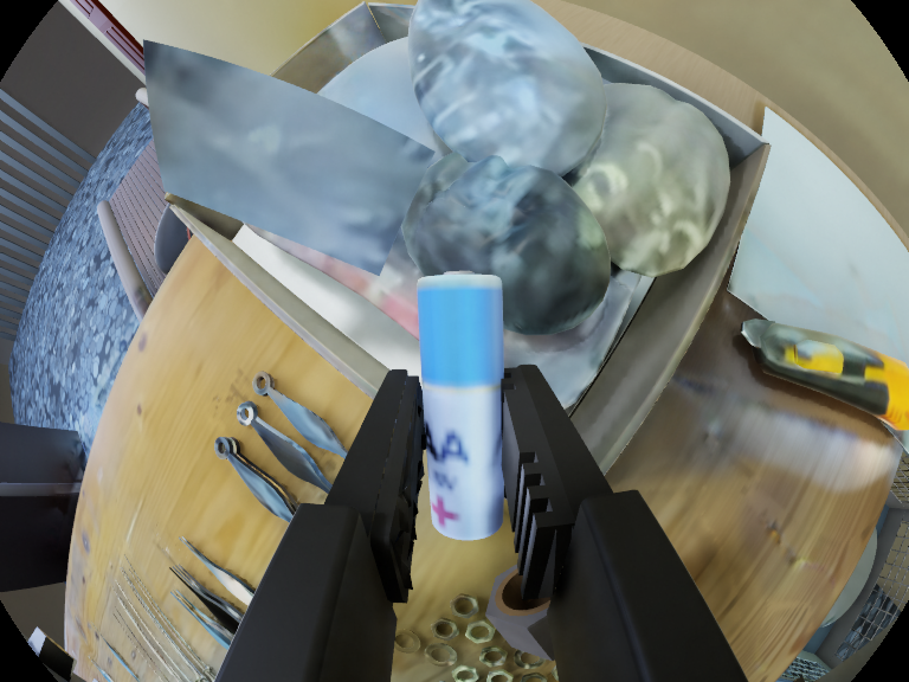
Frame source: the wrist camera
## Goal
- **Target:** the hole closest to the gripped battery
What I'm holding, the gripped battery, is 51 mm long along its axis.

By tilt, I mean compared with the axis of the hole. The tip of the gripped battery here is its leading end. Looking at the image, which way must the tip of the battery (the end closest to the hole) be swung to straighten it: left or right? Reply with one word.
right
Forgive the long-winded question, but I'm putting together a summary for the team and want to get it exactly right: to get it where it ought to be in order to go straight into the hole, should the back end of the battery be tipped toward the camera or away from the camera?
Away
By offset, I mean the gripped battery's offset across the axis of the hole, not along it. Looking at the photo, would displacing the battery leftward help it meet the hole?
No
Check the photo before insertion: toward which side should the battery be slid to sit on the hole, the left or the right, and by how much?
The right, 5 mm
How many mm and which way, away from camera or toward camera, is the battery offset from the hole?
6 mm toward the camera.
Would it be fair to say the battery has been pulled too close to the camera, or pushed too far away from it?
pulled
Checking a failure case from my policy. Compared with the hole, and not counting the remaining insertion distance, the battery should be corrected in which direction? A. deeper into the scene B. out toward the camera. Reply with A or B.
A
